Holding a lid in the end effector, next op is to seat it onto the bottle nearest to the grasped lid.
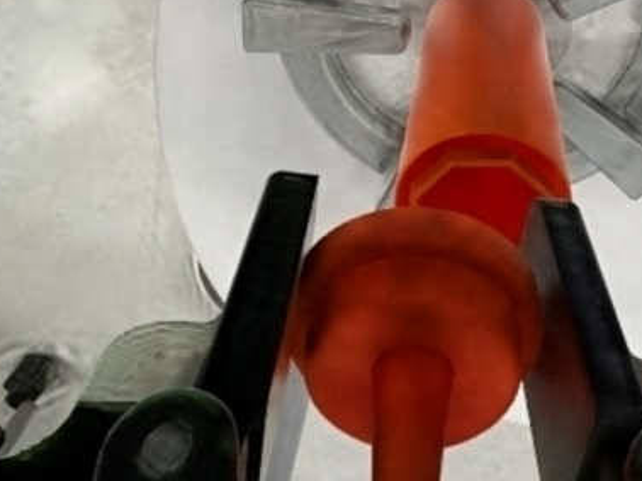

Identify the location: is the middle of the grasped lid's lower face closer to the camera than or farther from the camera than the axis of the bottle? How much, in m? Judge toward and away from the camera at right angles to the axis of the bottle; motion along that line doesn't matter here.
closer, 0.0122 m
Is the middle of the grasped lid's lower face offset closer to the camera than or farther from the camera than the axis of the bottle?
closer
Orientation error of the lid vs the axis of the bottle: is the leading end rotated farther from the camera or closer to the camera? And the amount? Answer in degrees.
farther, 1°
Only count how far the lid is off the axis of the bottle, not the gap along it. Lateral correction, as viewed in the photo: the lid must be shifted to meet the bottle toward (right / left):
Right
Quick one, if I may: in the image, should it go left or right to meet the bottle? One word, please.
right
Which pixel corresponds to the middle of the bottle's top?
(482, 220)
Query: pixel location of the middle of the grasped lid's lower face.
(415, 304)
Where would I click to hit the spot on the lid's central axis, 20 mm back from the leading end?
(413, 439)
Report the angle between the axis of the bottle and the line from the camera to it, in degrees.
40°
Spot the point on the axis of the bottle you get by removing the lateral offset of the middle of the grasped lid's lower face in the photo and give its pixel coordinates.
(484, 370)
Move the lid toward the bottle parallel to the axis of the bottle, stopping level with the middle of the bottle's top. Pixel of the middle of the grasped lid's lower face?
(429, 165)
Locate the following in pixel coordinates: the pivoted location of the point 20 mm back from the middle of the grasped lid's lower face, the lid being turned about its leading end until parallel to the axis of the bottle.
(401, 441)
